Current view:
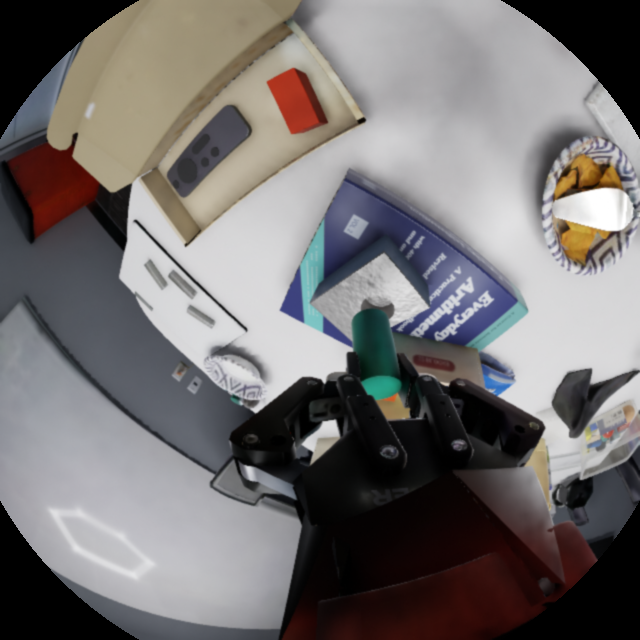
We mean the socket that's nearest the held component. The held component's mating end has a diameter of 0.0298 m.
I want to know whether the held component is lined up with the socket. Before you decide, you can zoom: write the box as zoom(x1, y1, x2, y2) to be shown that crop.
zoom(280, 190, 480, 390)
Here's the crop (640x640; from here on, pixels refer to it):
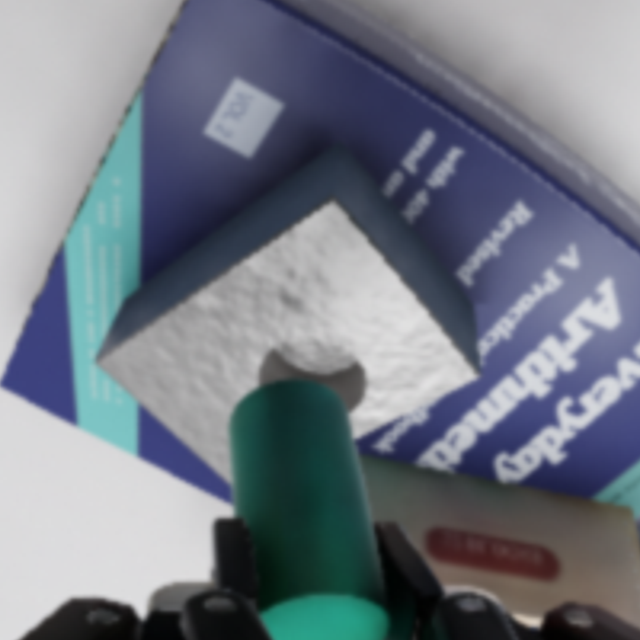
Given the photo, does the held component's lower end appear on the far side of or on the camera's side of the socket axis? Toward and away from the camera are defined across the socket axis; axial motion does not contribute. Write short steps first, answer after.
Leading end at (288, 423), socket at (312, 381)
Gap along the axis ≈ 37.3 mm
Pushed straight in, it lands at (304, 333)
Its miss has a component of 46.4 px towards the camera
Scale that way ≈ 2.76 px/mm
Offset = 46.4 / 2.76 = 16.8 mm
Final answer: Camera's side
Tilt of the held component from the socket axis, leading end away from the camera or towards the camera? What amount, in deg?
0°
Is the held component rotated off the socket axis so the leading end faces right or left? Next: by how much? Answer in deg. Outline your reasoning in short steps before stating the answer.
Leading end at (288, 423)
50 mm back along its center line: (312, 594)
If it were straight, that would be at (256, 590)
The difference has a component of 56.0 px right
At about 4.91 px/mm, that's 56.0 / 4.91 = 11.4 mm
Its back end leans asin(11.4 / 50) = 13° that way, so its leading end points left
Final answer: Left, 13°
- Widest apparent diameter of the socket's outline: 109 px
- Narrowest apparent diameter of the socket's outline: 84 px
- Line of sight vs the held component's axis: 44°
